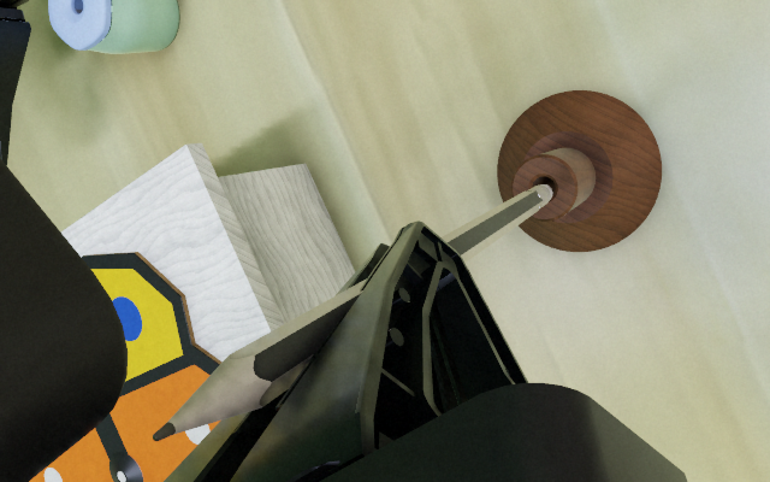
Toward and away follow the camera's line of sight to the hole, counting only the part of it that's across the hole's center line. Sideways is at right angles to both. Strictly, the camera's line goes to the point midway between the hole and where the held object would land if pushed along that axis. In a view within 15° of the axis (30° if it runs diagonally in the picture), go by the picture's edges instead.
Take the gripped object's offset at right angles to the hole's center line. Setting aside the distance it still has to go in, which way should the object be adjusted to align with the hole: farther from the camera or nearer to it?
Farther
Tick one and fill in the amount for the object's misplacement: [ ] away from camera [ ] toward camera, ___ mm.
Toward camera, 5 mm
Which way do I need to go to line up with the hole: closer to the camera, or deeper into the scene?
Deeper into the scene.
